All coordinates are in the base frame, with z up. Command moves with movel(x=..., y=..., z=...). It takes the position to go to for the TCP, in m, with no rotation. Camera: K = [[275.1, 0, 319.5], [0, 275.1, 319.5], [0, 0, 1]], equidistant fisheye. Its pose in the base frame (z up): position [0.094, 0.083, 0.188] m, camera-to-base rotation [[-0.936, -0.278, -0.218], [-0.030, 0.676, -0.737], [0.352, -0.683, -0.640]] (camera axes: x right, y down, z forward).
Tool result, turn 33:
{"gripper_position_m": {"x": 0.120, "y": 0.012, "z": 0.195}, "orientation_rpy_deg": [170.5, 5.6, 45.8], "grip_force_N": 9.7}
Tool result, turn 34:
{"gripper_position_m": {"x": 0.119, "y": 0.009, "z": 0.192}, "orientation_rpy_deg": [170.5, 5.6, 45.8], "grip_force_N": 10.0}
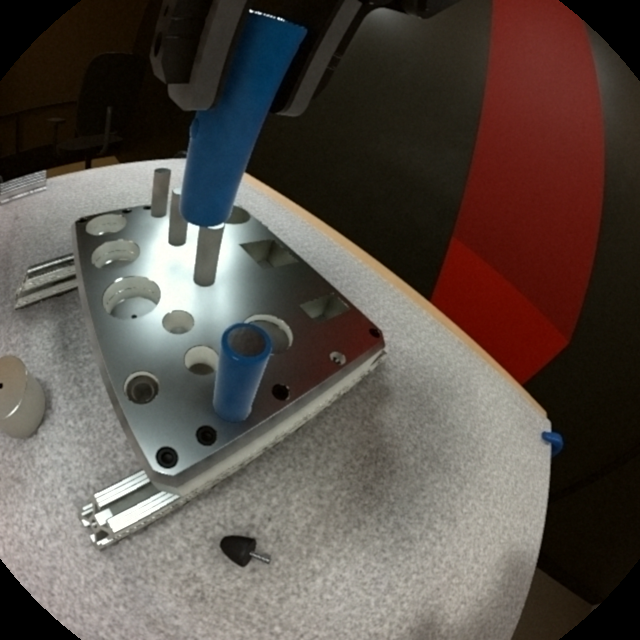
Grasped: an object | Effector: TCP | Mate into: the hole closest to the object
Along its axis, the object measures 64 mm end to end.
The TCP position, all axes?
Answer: {"x": 0.119, "y": 0.009, "z": 0.192}

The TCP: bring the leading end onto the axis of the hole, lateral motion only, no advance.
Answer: movel(x=0.113, y=0.011, z=0.192)
